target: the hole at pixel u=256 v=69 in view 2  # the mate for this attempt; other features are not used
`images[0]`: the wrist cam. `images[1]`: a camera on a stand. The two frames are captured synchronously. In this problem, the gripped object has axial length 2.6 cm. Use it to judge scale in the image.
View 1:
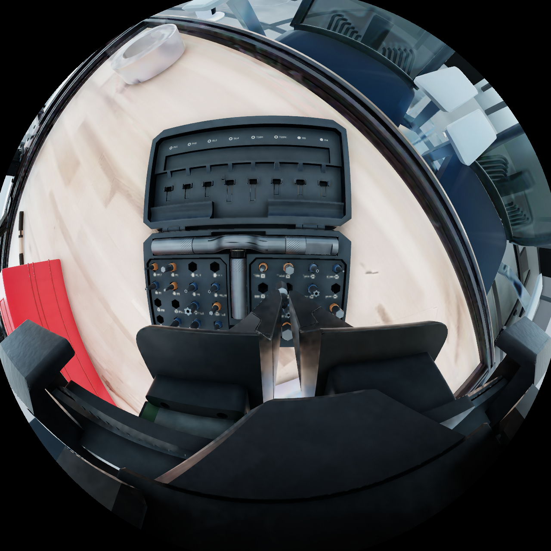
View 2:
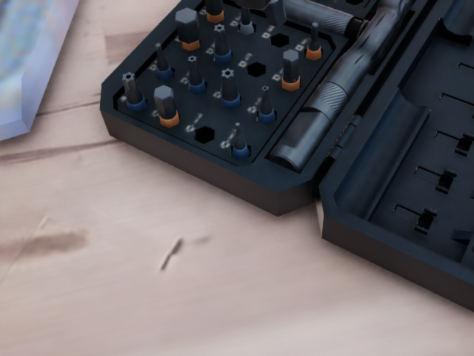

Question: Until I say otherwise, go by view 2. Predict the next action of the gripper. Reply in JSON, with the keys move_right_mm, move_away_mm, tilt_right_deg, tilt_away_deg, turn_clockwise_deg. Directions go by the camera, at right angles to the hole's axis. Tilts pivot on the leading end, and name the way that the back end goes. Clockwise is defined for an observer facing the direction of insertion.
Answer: {"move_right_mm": -8.5, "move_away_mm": -1.4, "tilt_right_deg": 11, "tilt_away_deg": -4, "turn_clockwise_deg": 0}
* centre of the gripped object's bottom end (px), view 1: (280, 285)
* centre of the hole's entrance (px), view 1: (287, 288)
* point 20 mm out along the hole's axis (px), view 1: (289, 295)
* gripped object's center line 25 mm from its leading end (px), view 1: (284, 306)
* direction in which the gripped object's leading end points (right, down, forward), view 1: [-0.03, -0.36, 0.93]
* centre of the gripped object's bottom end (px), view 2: (277, 21)
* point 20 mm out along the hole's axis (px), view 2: (253, 29)
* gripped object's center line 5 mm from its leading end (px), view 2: (274, 9)
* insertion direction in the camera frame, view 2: [0.07, 0.57, 0.82]
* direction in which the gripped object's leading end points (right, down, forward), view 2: [0.26, 0.61, 0.75]
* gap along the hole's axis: 22.0 mm
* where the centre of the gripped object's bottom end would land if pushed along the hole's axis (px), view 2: (278, 66)
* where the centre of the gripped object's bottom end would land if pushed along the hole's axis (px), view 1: (280, 279)

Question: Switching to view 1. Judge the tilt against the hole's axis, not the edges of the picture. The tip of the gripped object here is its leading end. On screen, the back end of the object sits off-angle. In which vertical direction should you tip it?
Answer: Up

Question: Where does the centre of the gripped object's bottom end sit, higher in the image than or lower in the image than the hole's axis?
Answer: higher

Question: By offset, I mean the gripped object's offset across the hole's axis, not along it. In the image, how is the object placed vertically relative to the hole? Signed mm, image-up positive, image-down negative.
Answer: +6.6 mm
